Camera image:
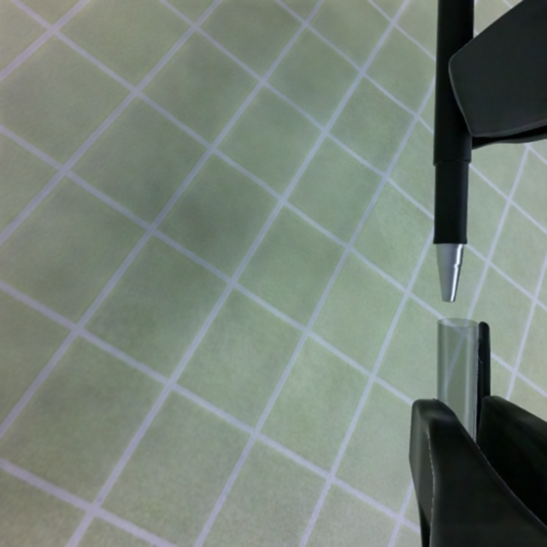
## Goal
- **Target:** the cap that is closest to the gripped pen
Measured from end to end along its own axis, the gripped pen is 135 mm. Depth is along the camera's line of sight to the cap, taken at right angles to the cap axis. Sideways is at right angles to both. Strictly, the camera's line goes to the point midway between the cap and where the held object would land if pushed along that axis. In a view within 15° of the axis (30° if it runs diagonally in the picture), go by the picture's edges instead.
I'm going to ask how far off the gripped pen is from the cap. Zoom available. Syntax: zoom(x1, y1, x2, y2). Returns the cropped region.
zoom(360, 190, 530, 360)
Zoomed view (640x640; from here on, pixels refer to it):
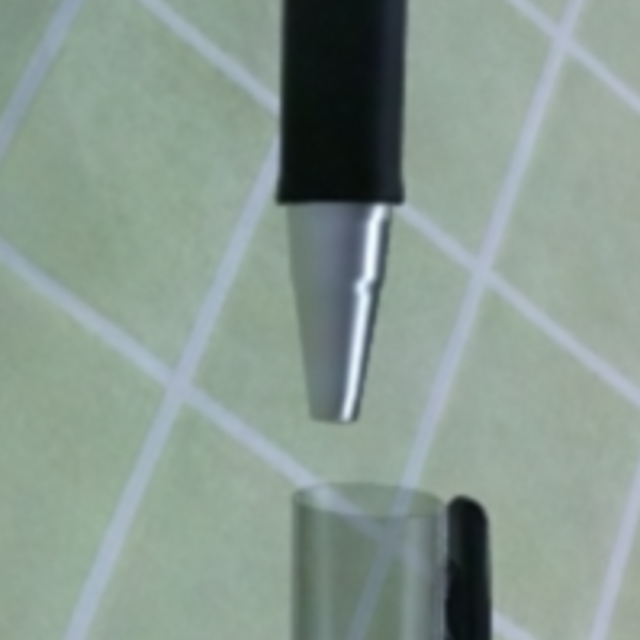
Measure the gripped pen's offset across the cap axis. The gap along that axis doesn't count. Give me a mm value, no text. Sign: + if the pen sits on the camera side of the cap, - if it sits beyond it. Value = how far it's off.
-4
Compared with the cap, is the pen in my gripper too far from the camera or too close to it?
It's too far from the camera.
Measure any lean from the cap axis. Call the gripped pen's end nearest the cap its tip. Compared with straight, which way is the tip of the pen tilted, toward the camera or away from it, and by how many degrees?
Toward the camera, 6°
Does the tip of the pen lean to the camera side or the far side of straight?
It leans to the camera side, by 6°.
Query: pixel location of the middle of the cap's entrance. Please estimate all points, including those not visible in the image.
(367, 499)
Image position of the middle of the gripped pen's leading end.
(333, 421)
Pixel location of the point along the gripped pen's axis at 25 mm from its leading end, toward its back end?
(342, 69)
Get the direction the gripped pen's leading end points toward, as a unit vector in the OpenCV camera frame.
[-0.01, 1.00, 0.03]
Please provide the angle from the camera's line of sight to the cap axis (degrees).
76 degrees
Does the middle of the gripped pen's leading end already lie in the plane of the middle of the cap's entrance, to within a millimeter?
no
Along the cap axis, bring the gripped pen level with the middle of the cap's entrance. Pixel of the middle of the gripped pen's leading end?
(332, 484)
